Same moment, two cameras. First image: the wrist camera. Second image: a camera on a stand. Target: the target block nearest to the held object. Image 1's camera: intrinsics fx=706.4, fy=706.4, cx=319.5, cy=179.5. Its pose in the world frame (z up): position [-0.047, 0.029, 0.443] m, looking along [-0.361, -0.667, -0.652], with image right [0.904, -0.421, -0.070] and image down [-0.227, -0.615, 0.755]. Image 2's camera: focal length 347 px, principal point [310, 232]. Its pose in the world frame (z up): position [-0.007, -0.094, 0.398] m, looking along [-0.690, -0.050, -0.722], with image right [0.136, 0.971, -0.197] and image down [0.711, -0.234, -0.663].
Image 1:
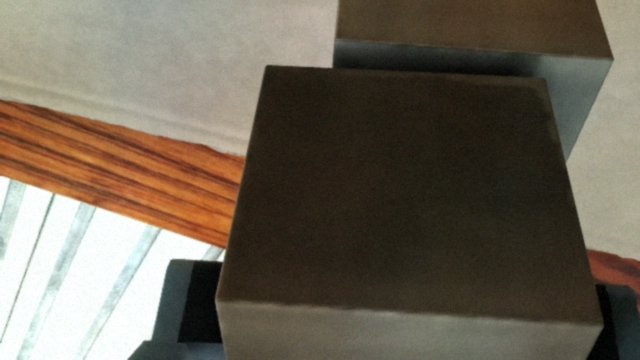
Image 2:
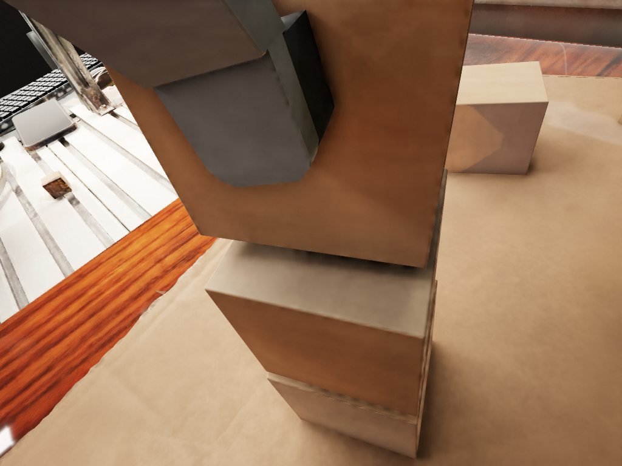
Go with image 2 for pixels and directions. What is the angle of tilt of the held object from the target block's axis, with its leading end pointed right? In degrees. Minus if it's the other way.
-3
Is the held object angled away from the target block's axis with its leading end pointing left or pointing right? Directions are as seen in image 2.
left
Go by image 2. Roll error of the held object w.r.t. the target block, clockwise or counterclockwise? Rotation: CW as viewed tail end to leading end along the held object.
counterclockwise
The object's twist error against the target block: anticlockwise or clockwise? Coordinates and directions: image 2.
The twist error is anticlockwise.
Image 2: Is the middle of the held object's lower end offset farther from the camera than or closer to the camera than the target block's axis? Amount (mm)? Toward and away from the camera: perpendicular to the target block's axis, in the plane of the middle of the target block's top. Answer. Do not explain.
farther, 13 mm
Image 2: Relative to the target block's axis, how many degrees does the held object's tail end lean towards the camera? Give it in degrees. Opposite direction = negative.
1
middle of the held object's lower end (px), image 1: [393, 174]
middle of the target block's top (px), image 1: [448, 146]
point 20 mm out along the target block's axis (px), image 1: [452, 212]
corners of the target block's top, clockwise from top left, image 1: [331, 37], [616, 58], [538, 230], [320, 213]
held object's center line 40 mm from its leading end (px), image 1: [392, 317]
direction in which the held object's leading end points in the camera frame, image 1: [0.08, -0.71, 0.70]
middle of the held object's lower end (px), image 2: [330, 178]
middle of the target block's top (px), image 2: [333, 224]
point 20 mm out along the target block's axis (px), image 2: [321, 170]
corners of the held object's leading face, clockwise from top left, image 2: [272, 123], [440, 129], [426, 269], [199, 236]
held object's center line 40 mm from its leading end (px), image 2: [312, 38]
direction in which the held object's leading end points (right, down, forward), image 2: [0.14, 0.66, 0.74]
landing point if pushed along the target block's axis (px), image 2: [333, 194]
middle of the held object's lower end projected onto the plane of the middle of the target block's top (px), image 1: [393, 153]
